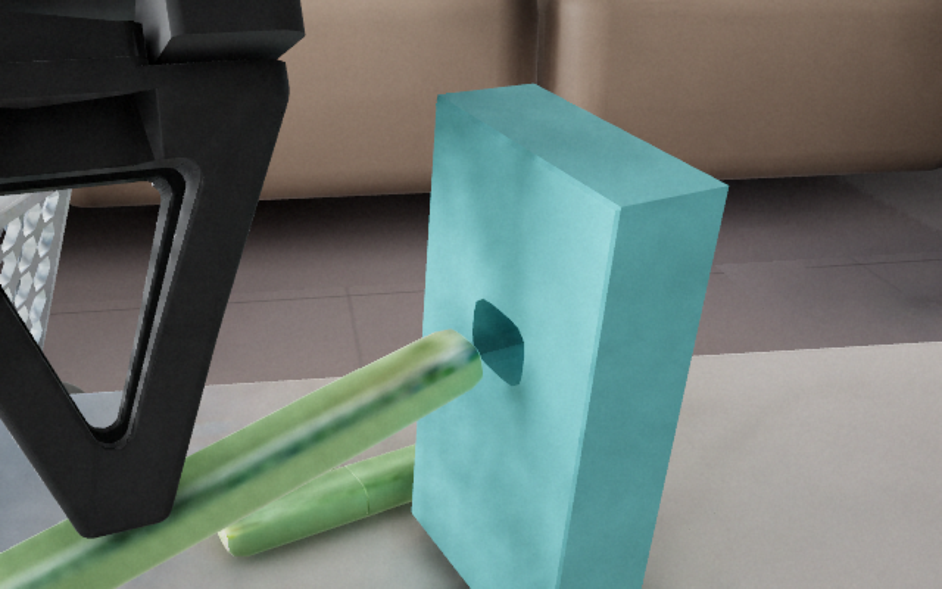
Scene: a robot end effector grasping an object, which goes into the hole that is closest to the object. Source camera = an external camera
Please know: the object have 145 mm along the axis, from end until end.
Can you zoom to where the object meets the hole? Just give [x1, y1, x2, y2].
[260, 140, 620, 500]
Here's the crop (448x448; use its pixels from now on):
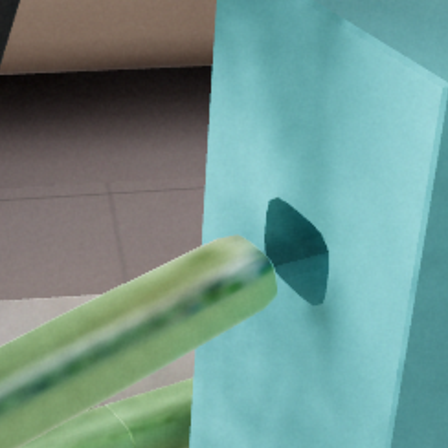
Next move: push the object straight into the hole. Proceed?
No. Tilt the object's back end 12° toward the top of the picture and 8° to the near side, pivoting on its leading end. Then guide it straight in.
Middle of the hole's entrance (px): (295, 251)
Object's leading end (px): (260, 262)
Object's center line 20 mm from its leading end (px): (154, 319)
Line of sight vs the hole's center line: 60°
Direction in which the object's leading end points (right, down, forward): [0.83, -0.42, 0.37]
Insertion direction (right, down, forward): [0.85, -0.20, 0.49]
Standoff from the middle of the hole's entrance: 8 mm
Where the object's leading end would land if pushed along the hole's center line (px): (300, 252)
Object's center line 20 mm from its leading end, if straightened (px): (149, 291)
